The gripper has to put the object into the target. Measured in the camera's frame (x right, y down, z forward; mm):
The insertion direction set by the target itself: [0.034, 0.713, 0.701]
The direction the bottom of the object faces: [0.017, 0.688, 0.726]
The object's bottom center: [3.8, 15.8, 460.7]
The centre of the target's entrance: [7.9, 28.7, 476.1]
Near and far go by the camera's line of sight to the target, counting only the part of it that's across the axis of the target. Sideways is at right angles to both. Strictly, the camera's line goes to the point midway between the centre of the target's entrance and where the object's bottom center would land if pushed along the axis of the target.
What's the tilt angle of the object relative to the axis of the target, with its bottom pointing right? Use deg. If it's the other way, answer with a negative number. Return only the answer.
-1
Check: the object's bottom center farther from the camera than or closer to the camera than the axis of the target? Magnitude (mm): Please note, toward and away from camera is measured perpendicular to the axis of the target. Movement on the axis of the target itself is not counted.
closer, 2 mm
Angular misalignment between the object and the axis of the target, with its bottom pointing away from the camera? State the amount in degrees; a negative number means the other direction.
2
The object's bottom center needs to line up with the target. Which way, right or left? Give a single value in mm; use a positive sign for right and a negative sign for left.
3
